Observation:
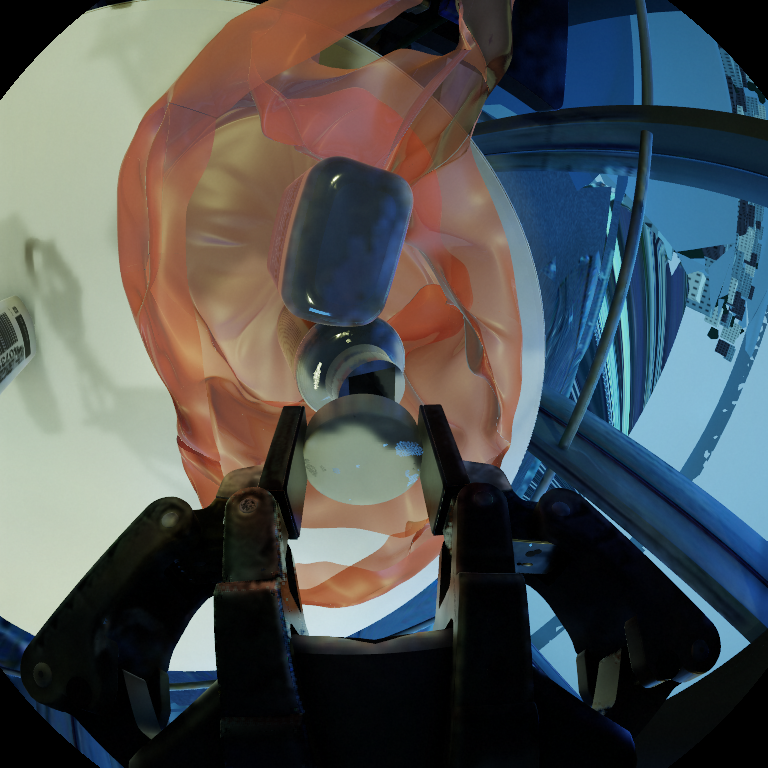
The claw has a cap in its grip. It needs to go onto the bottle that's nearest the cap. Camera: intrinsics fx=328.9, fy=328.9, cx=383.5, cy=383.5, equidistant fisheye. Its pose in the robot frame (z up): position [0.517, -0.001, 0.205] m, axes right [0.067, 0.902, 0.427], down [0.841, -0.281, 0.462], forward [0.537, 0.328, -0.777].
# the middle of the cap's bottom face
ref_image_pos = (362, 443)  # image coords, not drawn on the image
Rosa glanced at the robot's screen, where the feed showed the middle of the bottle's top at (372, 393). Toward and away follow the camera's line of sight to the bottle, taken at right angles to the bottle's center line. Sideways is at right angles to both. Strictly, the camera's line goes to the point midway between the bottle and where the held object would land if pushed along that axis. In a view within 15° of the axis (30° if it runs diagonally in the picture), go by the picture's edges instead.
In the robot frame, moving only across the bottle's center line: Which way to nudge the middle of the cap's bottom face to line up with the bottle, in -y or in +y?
+y
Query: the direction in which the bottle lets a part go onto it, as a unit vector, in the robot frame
[0.00, 0.00, -1.00]
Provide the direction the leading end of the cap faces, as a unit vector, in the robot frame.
[0.07, 0.35, -0.93]
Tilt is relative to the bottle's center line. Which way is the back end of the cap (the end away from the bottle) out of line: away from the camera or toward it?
Toward it
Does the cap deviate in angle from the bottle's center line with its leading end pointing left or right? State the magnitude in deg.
right, 17°
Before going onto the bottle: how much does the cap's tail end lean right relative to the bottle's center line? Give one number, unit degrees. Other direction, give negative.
-17
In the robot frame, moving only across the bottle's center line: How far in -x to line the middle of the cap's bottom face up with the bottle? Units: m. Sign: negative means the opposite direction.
-0.0017
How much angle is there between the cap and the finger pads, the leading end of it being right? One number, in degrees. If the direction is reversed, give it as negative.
0
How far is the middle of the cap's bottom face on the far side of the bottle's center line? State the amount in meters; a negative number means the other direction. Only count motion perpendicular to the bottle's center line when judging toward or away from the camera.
-0.0079
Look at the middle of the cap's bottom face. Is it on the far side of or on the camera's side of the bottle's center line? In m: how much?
camera's side, 0.0079 m
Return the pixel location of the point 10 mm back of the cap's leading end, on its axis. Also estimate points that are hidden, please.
(363, 463)
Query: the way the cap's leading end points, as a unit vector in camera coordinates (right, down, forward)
[-0.08, -0.47, 0.88]
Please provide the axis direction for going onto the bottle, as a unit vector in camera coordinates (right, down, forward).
[-0.43, -0.46, 0.78]
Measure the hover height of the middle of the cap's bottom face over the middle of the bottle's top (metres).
0.0285 m
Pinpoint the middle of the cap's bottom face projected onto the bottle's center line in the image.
(404, 431)
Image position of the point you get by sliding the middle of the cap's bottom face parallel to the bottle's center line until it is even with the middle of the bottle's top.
(336, 401)
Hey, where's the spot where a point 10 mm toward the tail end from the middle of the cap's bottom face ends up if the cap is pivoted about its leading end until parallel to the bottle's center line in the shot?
(374, 462)
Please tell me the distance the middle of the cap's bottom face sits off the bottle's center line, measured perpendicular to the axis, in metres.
0.0165 m
